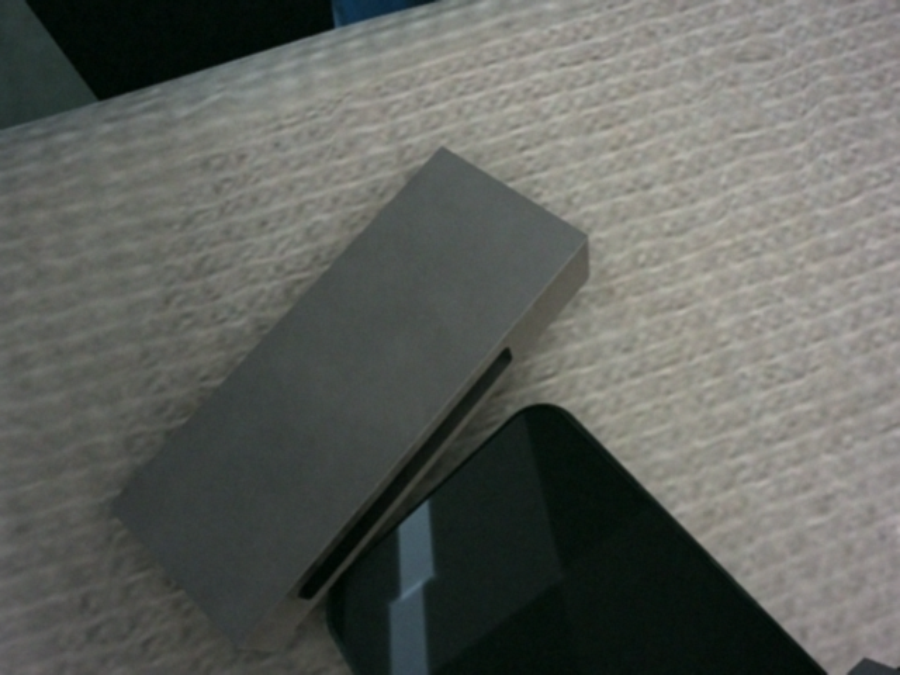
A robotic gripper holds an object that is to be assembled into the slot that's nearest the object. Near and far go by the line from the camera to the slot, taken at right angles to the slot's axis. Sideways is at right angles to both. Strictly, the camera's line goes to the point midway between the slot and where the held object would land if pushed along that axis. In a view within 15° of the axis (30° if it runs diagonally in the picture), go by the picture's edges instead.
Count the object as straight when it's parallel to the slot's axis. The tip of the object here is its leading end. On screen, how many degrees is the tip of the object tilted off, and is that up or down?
10.9°, up
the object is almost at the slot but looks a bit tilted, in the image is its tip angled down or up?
its tip is angled up.
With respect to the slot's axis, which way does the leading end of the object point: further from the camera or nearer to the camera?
further
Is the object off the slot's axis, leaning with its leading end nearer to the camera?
no
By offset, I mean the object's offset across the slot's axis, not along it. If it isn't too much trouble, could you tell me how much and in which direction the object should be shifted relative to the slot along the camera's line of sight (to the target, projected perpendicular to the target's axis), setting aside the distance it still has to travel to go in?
2 mm away from the camera
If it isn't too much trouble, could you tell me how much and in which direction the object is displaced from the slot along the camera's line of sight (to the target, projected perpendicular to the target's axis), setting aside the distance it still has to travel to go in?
2 mm toward the camera
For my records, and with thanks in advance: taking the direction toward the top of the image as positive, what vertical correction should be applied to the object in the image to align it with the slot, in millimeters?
+1 mm
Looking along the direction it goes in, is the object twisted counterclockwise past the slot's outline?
Yes.
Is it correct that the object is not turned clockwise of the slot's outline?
Yes
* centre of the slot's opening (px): [410, 470]
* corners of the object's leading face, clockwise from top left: [324, 584], [525, 398], [534, 409], [339, 589]
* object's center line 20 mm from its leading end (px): [479, 559]
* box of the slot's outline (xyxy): [294, 343, 513, 600]
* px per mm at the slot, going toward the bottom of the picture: 4.1
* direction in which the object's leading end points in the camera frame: [-0.56, -0.60, 0.57]
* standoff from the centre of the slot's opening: 9 mm
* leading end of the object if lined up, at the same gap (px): [436, 492]
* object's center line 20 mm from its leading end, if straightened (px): [494, 549]
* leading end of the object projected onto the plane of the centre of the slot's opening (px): [405, 473]
